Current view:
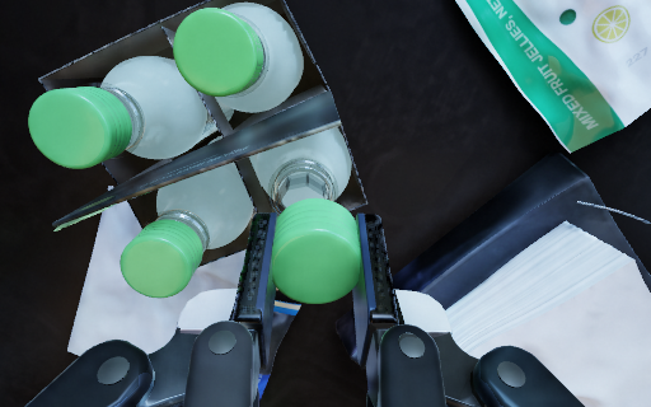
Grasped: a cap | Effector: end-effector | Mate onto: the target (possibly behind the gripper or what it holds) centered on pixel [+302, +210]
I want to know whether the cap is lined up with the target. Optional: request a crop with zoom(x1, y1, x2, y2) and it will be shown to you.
zoom(230, 140, 390, 300)
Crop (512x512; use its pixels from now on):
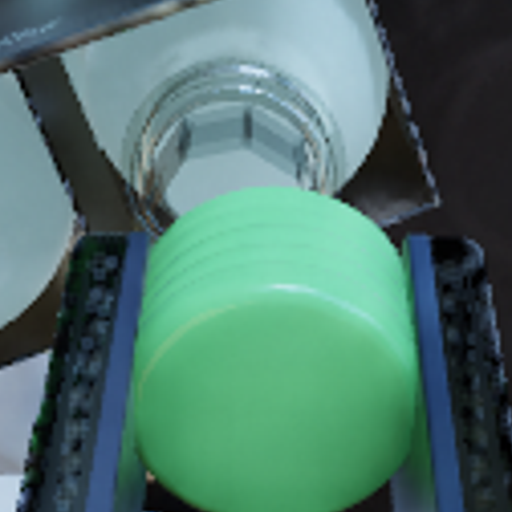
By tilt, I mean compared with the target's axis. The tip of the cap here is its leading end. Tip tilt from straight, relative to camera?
10° toward the camera.
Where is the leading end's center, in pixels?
(273, 299)
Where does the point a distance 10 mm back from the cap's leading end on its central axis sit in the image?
(273, 362)
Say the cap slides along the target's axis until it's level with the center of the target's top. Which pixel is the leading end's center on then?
(271, 226)
